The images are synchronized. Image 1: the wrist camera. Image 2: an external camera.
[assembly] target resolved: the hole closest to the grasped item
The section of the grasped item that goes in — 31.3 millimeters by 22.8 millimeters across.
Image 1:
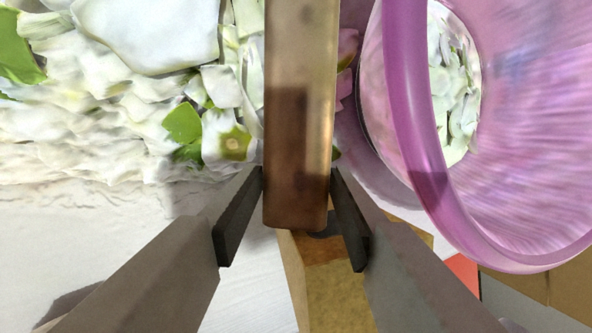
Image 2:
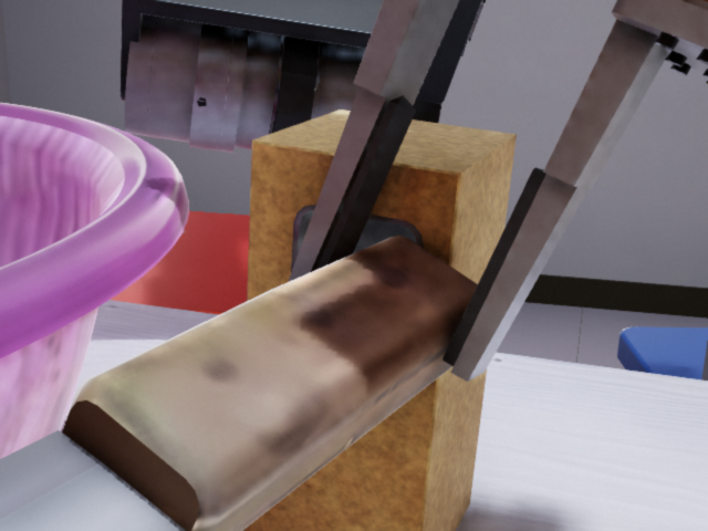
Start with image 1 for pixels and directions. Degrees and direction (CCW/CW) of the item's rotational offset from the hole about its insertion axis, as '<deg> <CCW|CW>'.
22 CW
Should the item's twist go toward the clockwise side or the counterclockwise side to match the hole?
counterclockwise
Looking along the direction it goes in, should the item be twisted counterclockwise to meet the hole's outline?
Yes.
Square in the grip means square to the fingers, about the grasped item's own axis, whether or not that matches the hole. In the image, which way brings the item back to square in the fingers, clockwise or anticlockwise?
anticlockwise
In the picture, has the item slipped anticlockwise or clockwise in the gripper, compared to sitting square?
clockwise
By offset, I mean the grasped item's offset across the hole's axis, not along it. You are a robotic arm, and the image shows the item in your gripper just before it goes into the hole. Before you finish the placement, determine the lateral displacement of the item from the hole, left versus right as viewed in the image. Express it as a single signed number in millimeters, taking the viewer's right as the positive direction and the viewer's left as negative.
-20.7 mm
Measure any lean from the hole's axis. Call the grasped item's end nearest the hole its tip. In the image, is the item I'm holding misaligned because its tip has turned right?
No
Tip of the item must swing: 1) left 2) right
2
